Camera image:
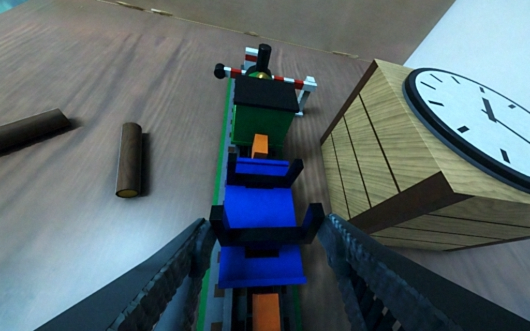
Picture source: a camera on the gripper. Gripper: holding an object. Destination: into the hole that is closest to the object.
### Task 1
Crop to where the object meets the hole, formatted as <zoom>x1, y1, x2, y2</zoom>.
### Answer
<zoom>220, 180, 330, 290</zoom>
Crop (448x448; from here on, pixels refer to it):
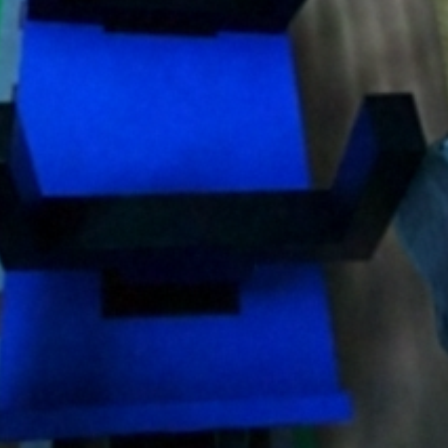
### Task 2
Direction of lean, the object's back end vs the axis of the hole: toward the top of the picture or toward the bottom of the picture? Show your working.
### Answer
Leading end at [186, 262]
30 mm back along its center line: [190, 176]
If it were straight, that would be at [235, 215]
The difference has a component of 38.5 px toward the top of the picture
At about 7.98 px/mm, that's 38.5 / 7.98 = 4.8 mm
Its back end leans asin(4.8 / 30) = 9° that way, so its leading end points toward the bottom of the picture
Final answer: up
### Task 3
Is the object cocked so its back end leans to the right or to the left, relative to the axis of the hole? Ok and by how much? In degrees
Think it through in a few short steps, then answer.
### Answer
Leading end at [186, 262]
30 mm back along its center line: [190, 176]
If it were straight, that would be at [235, 215]
The difference has a component of 42.4 px to the left
At about 7.62 px/mm, that's 42.4 / 7.62 = 5.6 mm
Its back end leans asin(5.6 / 30) = 11° that way, so its leading end points to the right
Final answer: left, 11°
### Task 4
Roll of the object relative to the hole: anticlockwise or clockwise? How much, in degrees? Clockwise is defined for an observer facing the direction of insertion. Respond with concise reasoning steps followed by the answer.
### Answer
Across its leading end, its midline runs from [125, 263] to [247, 260]
Matched to the hole, that would run from [125, 266] to [247, 258]
So it's rolled about 2° clockwise
Final answer: clockwise, 2°
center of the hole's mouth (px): [170, 278]
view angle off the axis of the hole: 14°
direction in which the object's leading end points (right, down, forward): [-0.01, 0.69, 0.73]
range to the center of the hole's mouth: 14.0 cm
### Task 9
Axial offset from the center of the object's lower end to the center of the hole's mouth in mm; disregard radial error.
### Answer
Hard to tell when looking along the axis: probably 7 to 22 mm. A look from the side would settle it.
